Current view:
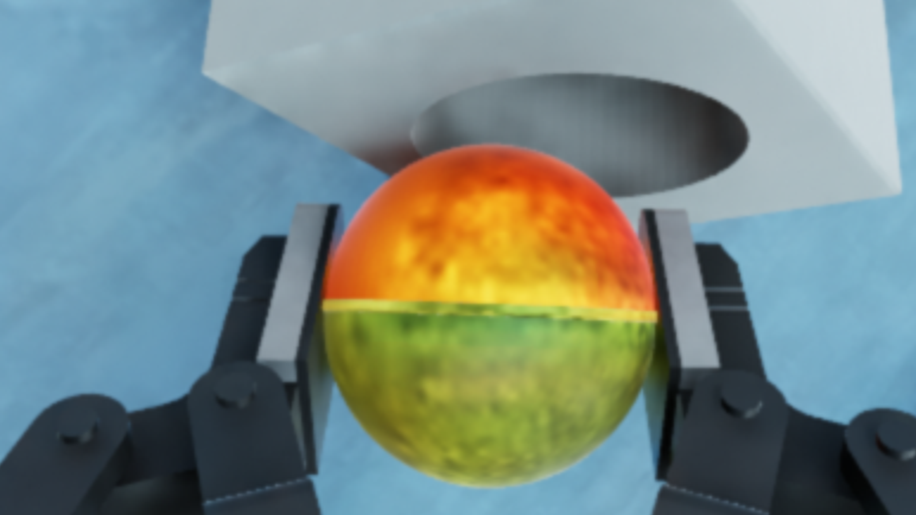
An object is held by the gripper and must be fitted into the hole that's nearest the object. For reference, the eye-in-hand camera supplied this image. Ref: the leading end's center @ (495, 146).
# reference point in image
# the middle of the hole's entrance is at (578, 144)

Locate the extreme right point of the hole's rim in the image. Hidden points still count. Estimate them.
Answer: (747, 148)
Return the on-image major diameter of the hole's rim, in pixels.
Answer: 336 px
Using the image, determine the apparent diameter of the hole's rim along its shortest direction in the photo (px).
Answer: 126 px
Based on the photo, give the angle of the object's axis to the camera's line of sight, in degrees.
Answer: 82 degrees
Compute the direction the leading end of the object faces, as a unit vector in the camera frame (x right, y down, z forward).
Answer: [0.04, -0.99, 0.16]
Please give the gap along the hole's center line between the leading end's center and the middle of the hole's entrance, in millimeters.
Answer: 1.9 mm
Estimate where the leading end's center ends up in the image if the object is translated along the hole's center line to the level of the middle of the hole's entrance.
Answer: (496, 134)
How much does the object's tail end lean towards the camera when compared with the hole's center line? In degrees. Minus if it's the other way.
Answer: -13
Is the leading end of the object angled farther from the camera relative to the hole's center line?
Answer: no
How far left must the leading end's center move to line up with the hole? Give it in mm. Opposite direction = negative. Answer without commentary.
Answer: -12.5
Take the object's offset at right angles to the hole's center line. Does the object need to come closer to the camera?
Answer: No.
